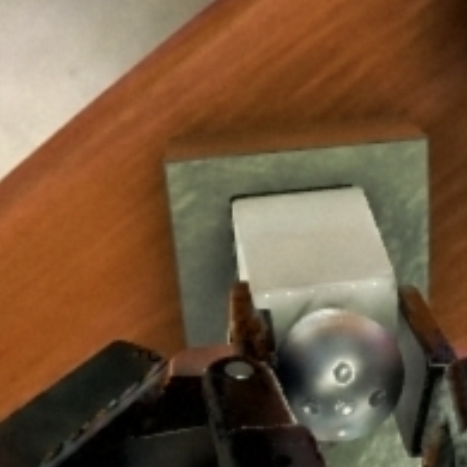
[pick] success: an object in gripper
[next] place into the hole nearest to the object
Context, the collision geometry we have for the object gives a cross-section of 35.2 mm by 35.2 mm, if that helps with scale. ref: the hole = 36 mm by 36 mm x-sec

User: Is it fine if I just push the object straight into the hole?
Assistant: Yes. It's lined up and straight, so guide it straight in.

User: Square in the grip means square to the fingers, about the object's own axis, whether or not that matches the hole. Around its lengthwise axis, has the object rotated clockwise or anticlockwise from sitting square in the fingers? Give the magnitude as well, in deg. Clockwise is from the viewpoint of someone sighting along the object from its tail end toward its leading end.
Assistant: 8° anticlockwise
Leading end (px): [301, 253]
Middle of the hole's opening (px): [299, 252]
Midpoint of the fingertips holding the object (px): [321, 321]
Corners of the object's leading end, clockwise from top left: [230, 198], [362, 185], [367, 305], [243, 318]
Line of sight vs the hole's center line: 22°
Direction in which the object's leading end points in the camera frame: [0.03, -0.28, 0.96]
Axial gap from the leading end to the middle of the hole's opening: 1 mm
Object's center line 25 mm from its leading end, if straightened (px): [312, 292]
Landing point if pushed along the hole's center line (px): [301, 253]
